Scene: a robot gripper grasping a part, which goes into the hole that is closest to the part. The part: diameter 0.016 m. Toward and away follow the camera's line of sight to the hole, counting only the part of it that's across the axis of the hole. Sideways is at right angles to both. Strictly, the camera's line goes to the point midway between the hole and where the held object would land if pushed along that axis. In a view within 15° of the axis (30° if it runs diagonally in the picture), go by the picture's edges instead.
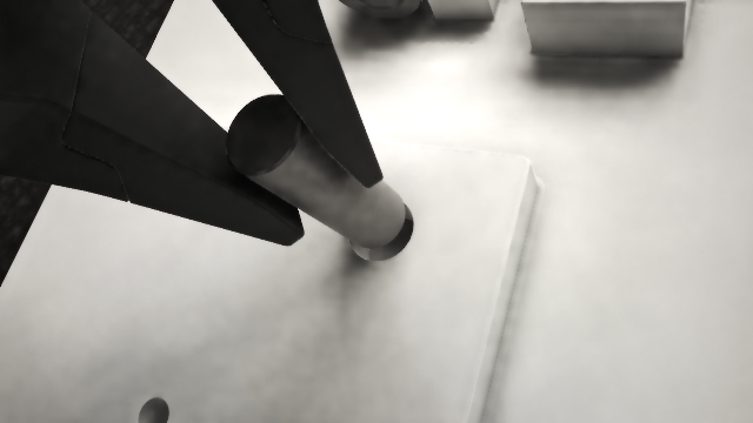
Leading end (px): (375, 217)
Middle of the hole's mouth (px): (380, 228)
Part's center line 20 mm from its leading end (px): (337, 189)
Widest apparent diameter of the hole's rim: 68 px
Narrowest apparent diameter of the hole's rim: 58 px
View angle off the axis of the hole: 31°
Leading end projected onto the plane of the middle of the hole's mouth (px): (379, 221)

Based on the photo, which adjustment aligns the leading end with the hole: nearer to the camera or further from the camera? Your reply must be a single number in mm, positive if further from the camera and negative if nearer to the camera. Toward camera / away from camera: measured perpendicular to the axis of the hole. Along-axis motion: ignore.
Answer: -1.5

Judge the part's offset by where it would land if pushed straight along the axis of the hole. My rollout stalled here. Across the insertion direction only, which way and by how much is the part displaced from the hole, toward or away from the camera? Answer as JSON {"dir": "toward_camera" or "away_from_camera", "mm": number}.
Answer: {"dir": "away_from_camera", "mm": 1.5}

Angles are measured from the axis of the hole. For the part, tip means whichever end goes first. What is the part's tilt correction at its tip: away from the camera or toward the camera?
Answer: The tip needs 2° toward the camera.

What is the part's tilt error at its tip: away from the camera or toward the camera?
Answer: The tip is off by 2° away from the camera.

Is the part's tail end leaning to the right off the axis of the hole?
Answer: No
